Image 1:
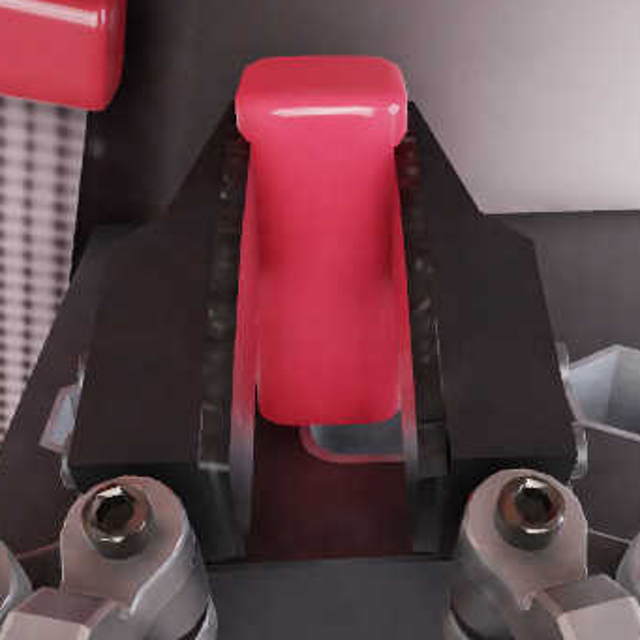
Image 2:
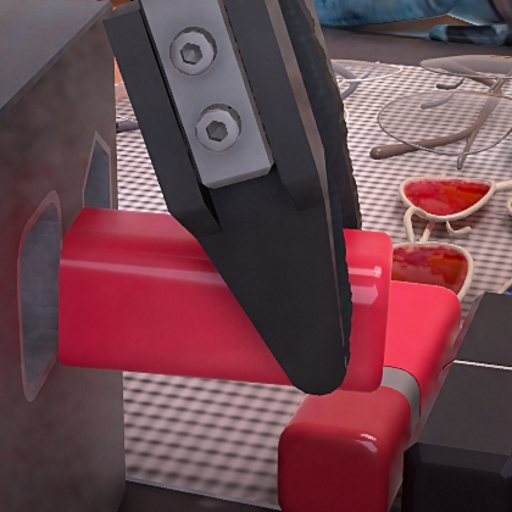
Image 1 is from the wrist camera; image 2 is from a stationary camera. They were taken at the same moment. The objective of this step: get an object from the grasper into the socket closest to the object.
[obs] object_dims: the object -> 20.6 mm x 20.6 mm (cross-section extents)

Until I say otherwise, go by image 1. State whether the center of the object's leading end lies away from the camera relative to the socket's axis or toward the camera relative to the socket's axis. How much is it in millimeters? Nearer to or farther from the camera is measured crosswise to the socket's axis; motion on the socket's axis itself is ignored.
1.5 mm away
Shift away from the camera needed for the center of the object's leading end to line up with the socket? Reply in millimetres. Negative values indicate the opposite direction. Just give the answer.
-1.5
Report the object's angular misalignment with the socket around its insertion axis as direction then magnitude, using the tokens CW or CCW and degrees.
CW 2
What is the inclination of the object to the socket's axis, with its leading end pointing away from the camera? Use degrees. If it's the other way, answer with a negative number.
-2
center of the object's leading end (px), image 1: (329, 382)
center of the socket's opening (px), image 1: (387, 402)
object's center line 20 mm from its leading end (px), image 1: (326, 262)
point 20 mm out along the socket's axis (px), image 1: (388, 287)
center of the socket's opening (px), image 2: (42, 293)
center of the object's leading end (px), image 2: (75, 285)
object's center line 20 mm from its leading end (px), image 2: (210, 296)
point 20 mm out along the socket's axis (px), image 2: (183, 300)
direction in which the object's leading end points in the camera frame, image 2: [-1.00, -0.09, 0.04]
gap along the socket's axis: 2.7 mm
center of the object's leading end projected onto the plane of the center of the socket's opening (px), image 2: (57, 284)
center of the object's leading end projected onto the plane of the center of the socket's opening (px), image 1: (330, 397)
